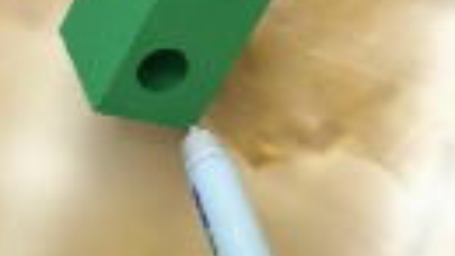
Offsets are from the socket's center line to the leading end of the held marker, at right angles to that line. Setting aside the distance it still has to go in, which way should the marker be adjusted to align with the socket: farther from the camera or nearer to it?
Nearer
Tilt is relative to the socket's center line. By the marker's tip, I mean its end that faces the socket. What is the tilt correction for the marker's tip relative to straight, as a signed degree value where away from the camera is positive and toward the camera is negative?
-4°
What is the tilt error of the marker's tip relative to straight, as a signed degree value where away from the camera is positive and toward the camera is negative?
+4°
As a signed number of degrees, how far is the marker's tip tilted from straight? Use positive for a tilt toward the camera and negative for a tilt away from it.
-4°
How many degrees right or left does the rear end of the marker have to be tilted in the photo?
5° right.
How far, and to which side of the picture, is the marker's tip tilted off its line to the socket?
5° to the right
